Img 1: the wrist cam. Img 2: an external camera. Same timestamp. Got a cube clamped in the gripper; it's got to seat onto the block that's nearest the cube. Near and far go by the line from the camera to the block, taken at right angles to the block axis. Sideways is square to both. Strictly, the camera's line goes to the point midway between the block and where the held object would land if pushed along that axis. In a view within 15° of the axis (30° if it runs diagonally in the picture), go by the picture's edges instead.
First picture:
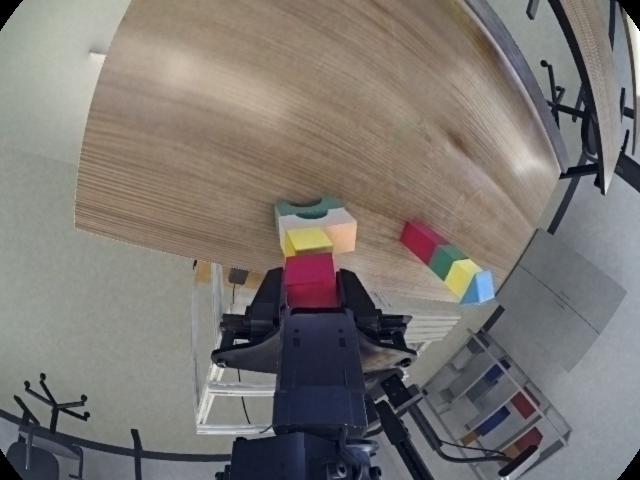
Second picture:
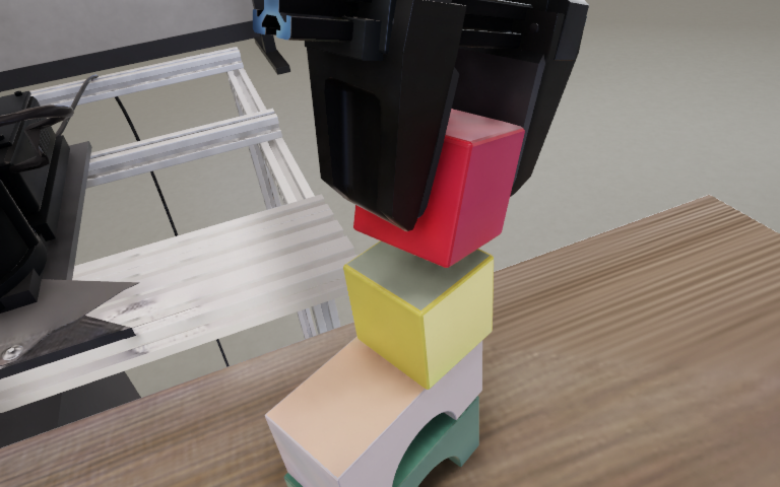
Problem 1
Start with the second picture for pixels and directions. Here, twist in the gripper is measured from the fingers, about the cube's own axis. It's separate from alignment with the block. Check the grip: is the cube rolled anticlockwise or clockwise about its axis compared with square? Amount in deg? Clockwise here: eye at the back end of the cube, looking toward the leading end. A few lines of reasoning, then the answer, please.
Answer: Across its leading end, its midline runs from [386, 216] to [477, 251]
Square in the fingers, that would run from [391, 214] to [472, 253]
So it's rolled about 9° anticlockwise
=> Anticlockwise, 9 degrees
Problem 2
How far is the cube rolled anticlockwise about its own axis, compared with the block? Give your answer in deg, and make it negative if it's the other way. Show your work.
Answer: Across its leading end, its midline runs from [386, 216] to [477, 251]
Matched to the block, that would run from [392, 214] to [471, 253]
So it's rolled about 10° anticlockwise
=> 10
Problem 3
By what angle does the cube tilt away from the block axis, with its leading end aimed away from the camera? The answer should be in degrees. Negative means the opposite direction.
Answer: -13
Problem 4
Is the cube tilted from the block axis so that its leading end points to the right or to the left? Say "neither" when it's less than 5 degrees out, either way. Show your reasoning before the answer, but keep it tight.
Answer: Leading end at [429, 232]
20 mm back along its center line: [441, 160]
If it were straight, that would be at [424, 166]
The difference has a component of 17.8 px to the right
At about 4.09 px/mm, that's 17.8 / 4.09 = 4.4 mm
Its back end leans asin(4.4 / 20) = 13° that way, so its leading end points to the left
=> Left
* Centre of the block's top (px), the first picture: [314, 265]
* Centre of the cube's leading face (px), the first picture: [311, 270]
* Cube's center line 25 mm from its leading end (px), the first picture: [311, 295]
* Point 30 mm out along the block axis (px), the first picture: [329, 292]
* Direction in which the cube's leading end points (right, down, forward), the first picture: [-0.04, -0.51, 0.86]
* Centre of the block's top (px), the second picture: [417, 259]
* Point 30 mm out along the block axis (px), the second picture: [408, 161]
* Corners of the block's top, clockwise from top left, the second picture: [340, 264], [414, 215], [496, 254], [420, 315]
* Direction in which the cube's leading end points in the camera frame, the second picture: [-0.12, 0.90, 0.42]
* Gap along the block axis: 6.8 mm
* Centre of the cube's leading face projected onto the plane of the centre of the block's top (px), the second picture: [430, 252]
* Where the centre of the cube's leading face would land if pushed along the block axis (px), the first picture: [308, 265]
